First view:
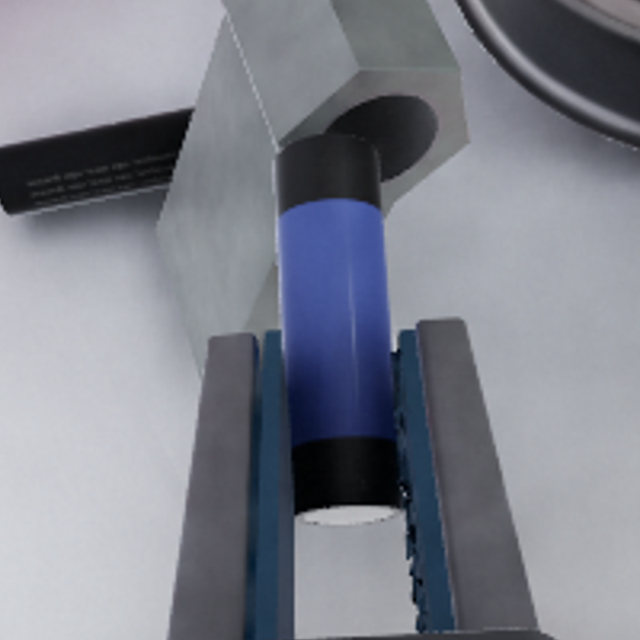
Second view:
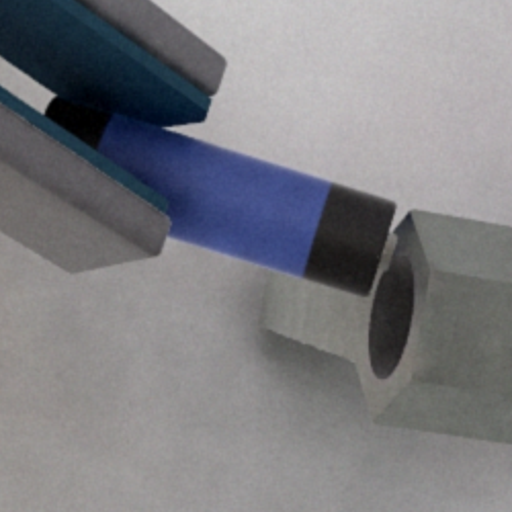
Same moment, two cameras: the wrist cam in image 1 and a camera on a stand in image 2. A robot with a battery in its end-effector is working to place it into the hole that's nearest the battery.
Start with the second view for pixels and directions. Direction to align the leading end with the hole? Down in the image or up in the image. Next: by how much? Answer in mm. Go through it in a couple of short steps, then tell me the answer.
Leading end at (393, 253), hole at (390, 316)
Gap along the axis ≈ 1.5 mm
Pushed straight in, it lands at (402, 255)
Its miss has a component of 61.7 px up in the image
Scale that way ≈ 7.26 px/mm
Offset = 61.7 / 7.26 = 8.5 mm
Answer: Down, 8.5 mm
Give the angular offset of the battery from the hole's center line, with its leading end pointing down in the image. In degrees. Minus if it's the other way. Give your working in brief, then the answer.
Leading end at (393, 253)
30 mm back along its center line: (183, 188)
If it were straight, that would be at (182, 217)
The difference has a component of 29.5 px up in the image
At about 7.4 px/mm, that's 29.5 / 7.4 = 4.0 mm
Its tail end leans asin(4.0 / 30) = 8° that way, so its leading end points down in the image
Answer: +8
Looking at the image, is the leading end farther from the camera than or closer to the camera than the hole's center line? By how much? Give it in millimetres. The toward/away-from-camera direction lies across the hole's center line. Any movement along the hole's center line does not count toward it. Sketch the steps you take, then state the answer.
The second view: leading end at (393, 253), hole at (390, 316)
The first view: leading end at (324, 147), hole at (376, 142)
Let g be the gap along the axis, d the offset away from the second view's camera, and s the offset downward in the second view
s ≈ -8.5 mm
In the second view it looks 1.1 mm out along the axis: 0.95 g + 0.32 d = 1.1
In the first view it looks -6.5 mm across the axis (right is positive): -0.57 d + 0.82 s = -6.5
Solving: g = 1.4 mm, d = -0.8 mm
Answer: Closer, 0.8 mm
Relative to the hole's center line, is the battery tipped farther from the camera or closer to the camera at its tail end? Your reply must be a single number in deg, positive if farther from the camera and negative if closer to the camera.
+18
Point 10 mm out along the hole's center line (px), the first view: (399, 196)
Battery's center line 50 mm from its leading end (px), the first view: (347, 513)
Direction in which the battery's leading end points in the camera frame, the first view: [-0.04, -0.96, 0.26]
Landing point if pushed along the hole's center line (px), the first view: (321, 139)
